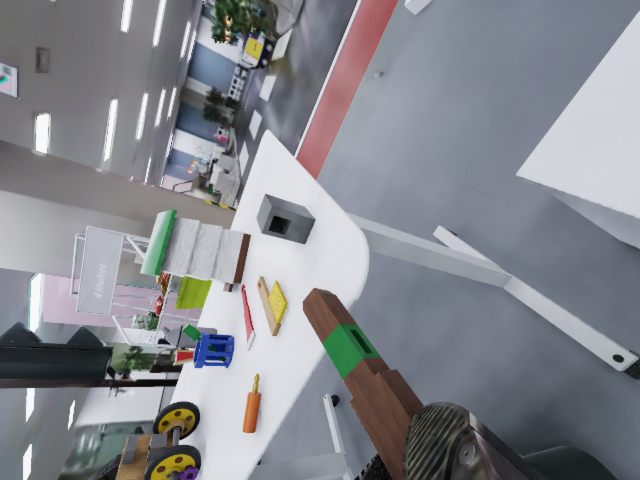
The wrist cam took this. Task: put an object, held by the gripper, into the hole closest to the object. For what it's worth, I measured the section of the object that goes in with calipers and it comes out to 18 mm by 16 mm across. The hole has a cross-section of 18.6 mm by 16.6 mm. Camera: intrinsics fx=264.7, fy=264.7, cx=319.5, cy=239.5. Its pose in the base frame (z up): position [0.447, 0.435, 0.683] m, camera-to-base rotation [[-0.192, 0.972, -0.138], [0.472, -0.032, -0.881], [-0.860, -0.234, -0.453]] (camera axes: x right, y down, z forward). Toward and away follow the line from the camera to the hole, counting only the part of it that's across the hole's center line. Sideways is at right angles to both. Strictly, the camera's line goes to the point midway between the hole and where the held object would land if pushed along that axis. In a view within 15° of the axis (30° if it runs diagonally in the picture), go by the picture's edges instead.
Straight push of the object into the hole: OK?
Not yet. Swing the object's rear end 5 degrees to the left and 15 degrees toward the viewer, pivoting on its leading end. Turn it 12 degrees anticlockwise, as seen from its rear end. Then slide it straight in.
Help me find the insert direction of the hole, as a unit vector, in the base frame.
[-0.47, -0.88, 0.00]
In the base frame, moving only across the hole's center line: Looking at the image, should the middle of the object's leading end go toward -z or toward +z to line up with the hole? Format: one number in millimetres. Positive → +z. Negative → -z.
-0.3
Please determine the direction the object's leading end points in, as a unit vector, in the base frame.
[-0.56, -0.79, 0.25]
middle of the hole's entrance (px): (279, 225)
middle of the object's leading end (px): (315, 296)
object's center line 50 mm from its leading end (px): (361, 366)
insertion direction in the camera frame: [-0.32, -0.43, 0.84]
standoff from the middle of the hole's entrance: 116.3 mm
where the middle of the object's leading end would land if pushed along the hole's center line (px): (279, 225)
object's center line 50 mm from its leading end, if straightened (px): (348, 360)
